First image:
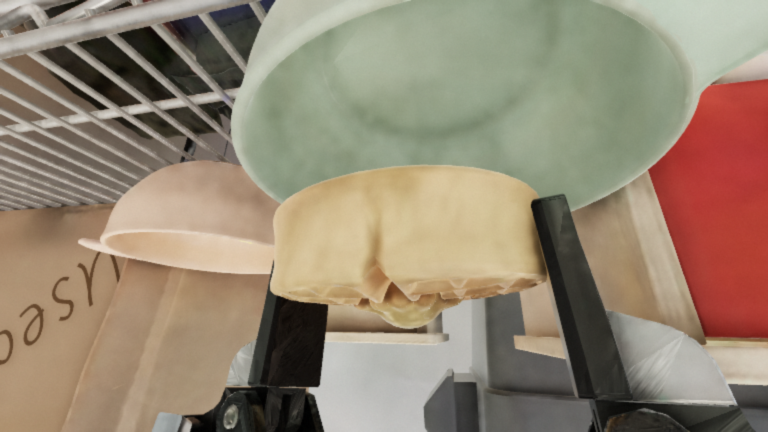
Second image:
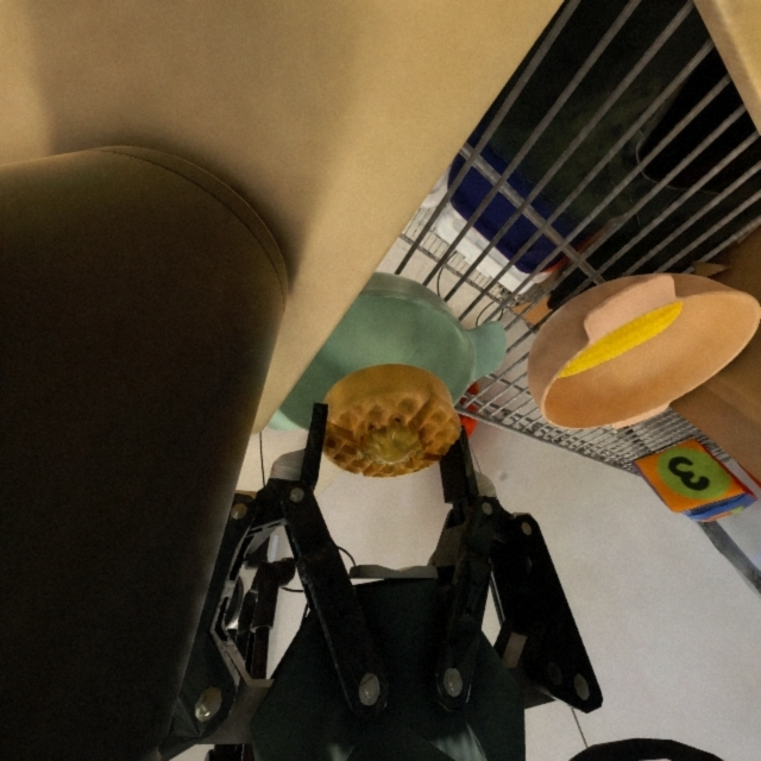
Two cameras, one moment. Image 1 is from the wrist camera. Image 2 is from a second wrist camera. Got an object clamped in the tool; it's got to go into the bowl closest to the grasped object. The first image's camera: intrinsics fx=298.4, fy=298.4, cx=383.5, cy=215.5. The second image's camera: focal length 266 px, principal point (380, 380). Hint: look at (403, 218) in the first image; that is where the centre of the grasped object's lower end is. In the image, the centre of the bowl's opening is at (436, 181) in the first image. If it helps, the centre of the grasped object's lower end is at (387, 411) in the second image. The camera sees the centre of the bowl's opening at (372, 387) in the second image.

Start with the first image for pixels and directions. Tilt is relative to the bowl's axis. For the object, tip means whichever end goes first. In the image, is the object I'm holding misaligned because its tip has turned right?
No
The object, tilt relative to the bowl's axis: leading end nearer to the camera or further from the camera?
Nearer
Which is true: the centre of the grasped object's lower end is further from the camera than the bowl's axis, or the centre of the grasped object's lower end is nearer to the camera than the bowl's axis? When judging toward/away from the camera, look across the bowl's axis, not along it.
Nearer
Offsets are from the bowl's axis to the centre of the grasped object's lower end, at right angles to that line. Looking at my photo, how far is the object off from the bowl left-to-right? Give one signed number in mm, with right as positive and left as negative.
-10.4 mm
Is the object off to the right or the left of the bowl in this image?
The left
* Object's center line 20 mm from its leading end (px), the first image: (407, 285)
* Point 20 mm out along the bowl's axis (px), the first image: (439, 242)
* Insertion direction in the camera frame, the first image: [0.01, -0.93, 0.36]
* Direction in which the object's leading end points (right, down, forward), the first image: [-0.04, -0.95, 0.32]
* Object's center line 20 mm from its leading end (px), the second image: (391, 440)
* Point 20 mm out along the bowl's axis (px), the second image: (375, 414)
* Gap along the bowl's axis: 12.5 mm
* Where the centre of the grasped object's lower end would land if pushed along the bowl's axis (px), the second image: (384, 394)
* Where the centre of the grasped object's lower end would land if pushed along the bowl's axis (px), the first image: (402, 181)
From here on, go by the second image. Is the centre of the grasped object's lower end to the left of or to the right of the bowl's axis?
Right
